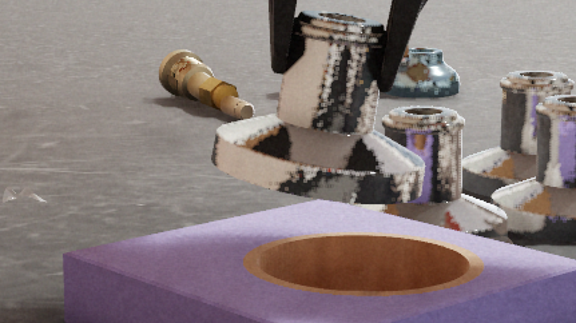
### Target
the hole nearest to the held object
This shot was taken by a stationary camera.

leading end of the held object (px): (315, 175)
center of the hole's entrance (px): (362, 261)
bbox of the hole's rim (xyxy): [257, 235, 469, 291]
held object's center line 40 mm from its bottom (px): (340, 28)
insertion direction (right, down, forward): [0.02, 0.98, 0.18]
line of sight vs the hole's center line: 74.6°
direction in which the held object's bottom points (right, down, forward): [-0.15, 0.97, 0.19]
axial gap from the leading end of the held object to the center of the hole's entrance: 24.9 mm
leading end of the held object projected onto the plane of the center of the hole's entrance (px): (315, 265)
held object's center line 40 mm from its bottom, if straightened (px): (315, 26)
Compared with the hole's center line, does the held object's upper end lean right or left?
right
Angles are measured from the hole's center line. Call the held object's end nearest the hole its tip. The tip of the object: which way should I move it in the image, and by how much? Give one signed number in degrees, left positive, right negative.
-9.3°
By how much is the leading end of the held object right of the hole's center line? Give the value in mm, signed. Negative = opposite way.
-12.7
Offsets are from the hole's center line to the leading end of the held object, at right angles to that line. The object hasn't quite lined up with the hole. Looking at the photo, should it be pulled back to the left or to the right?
It should be pulled back to the right.
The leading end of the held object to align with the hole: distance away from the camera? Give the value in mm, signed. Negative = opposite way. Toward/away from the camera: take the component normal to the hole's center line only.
4.4
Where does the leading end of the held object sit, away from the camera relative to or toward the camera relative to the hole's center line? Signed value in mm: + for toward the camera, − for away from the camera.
4.4
